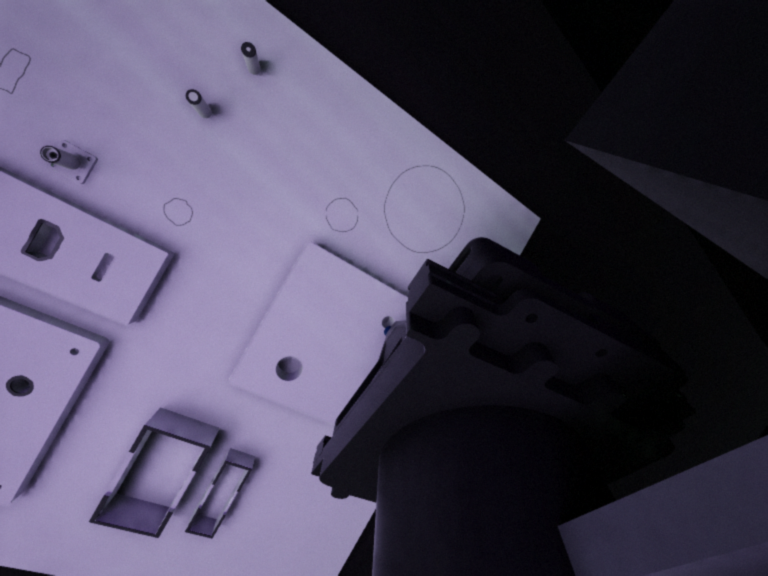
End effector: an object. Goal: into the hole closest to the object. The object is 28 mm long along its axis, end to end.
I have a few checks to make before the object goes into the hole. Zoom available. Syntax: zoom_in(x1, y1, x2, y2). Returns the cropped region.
zoom_in(340, 290, 440, 390)
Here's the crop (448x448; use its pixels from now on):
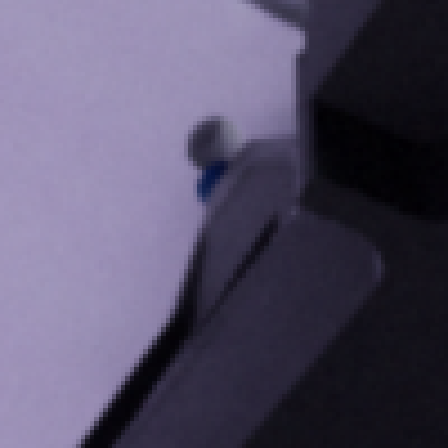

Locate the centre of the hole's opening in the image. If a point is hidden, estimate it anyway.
(215, 145)

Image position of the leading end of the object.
(219, 185)

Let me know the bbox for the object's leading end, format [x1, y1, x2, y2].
[196, 160, 243, 210]

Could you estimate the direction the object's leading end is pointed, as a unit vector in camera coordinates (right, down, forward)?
[-0.30, -0.07, 0.95]

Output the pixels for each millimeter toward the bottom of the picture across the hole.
6.1

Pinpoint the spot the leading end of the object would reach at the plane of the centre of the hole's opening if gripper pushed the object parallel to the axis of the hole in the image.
(215, 181)

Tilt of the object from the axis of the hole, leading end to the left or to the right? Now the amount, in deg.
Hard to tell from this view: probably between 31° left and 28° right. I'd look again from closer, or from another side.

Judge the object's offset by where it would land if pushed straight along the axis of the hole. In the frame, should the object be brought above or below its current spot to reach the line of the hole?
Above

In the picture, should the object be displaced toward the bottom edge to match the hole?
No

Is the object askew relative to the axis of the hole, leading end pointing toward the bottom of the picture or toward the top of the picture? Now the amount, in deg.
Can't tell exactly from this view: somewhere between 39° up and 19° down. A closer look or another angle would help.
